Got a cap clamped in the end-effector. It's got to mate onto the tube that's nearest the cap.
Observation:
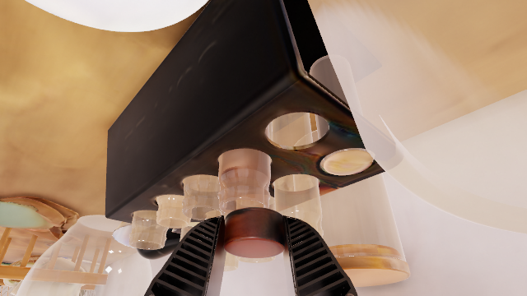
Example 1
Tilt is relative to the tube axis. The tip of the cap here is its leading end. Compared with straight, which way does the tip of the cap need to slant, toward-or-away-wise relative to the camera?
Toward the camera
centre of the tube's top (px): (243,208)
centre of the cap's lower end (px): (255,220)
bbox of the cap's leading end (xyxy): [224, 206, 285, 231]
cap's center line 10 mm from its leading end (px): (254,239)
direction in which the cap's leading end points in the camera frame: [0.01, -0.79, 0.61]
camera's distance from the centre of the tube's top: 15.3 cm
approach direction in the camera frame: [-0.01, -0.84, 0.54]
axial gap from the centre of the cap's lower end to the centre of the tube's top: 6 mm
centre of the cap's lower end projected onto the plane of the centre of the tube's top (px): (255,209)
